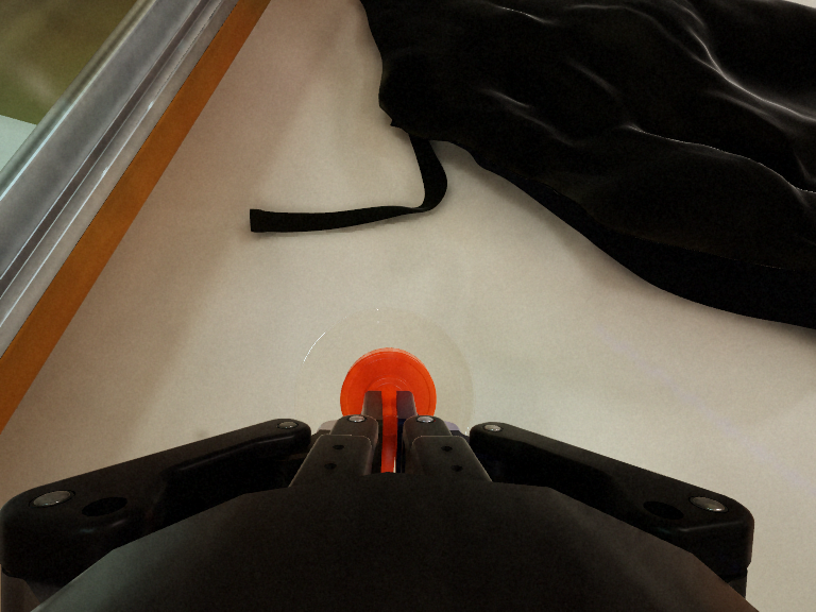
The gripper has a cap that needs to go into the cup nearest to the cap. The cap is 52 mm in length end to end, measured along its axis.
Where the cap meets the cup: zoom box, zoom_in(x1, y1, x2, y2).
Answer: zoom_in(210, 250, 570, 610)
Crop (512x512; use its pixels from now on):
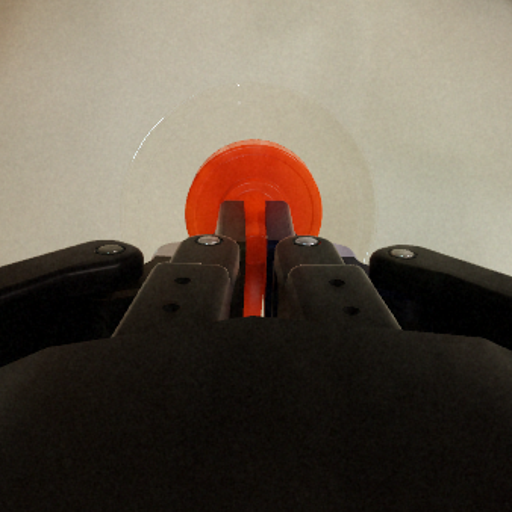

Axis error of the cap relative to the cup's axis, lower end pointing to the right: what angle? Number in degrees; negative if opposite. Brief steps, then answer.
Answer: Lower end at [253, 207]
50 mm back along its center line: [255, 252]
If it were straight, that would be at [254, 176]
The difference has a component of 1.6 px to the right
At about 4.26 px/mm, that's 1.6 / 4.26 = 0.4 mm
Its tail end leans asin(0.4 / 50) = 0° that way
=> 0

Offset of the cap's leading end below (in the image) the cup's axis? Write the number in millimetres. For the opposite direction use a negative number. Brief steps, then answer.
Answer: Lower end at [253, 207], cup at [250, 202]
Gap along the axis ≈ 23.3 mm
Pushed straight in, it lands at [253, 217]
Its miss has a component of 15.6 px toward the bottom of the picture
Scale that way ≈ 2.84 px/mm
Offset = 15.6 / 2.84 = 5.5 mm
=> 5.5

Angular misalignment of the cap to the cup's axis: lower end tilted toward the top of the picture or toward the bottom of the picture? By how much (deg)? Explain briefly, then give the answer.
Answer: Lower end at [253, 207]
50 mm back along its center line: [255, 252]
If it were straight, that would be at [254, 176]
The difference has a component of 74.1 px toward the bottom of the picture
At about 4.32 px/mm, that's 74.1 / 4.32 = 17.2 mm
Its tail end leans asin(17.2 / 50) = 20° that way, so its lower end points toward the top of the picture
=> 20 degrees up

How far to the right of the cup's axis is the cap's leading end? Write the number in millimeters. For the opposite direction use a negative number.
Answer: 1.1

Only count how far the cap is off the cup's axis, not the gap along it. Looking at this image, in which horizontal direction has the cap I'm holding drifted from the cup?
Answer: To the right.

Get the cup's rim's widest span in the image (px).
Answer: 251

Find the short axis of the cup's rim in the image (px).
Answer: 246

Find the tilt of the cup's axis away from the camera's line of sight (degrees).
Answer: 9

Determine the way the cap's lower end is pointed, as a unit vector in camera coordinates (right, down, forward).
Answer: [-0.06, 0.01, 1.00]

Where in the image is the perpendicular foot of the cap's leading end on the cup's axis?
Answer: [250, 190]
